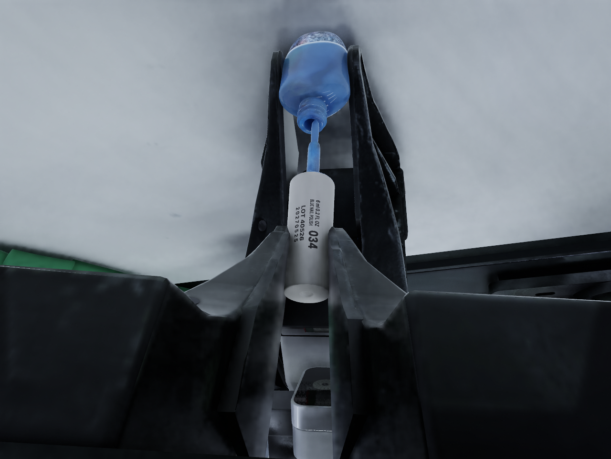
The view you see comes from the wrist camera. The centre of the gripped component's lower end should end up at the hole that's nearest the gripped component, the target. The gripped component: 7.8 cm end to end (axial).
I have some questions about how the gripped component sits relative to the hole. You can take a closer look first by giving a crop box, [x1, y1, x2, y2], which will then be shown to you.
[270, 90, 370, 190]
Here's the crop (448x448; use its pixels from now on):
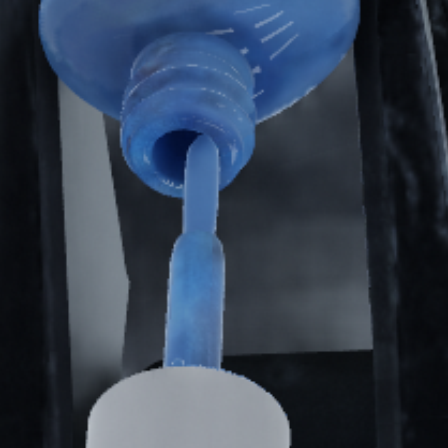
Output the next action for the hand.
Move the gripped component 1.6 mm to the left and 2.4 mm further from the camera. Then slide it straight in.
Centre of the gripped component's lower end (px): (203, 140)
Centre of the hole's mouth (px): (185, 157)
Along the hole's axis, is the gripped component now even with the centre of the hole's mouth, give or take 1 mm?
Yes
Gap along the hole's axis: 0.2 mm
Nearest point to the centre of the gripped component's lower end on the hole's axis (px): (185, 158)
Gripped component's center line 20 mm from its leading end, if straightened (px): (193, 299)
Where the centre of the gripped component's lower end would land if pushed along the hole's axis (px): (204, 138)
